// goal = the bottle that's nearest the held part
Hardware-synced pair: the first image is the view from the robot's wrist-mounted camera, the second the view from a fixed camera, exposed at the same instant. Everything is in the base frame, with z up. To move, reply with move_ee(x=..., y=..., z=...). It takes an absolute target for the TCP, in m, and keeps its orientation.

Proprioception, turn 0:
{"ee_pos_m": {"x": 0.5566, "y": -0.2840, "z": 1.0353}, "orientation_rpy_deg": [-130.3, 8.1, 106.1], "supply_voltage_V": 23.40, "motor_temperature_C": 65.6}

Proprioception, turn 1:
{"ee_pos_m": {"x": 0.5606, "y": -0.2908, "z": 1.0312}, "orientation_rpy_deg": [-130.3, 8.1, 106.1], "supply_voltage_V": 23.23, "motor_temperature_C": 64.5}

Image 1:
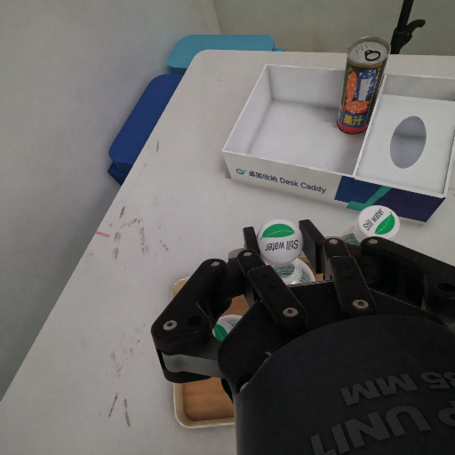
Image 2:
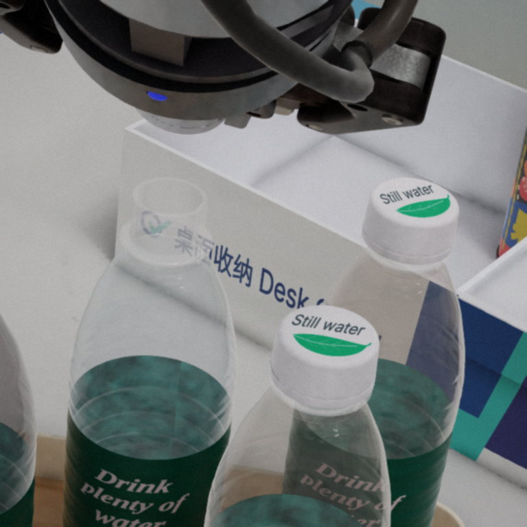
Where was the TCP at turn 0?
{"x": 0.5566, "y": -0.2840, "z": 1.0353}
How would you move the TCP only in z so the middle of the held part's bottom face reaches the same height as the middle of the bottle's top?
move_ee(x=0.5606, y=-0.2908, z=0.9962)
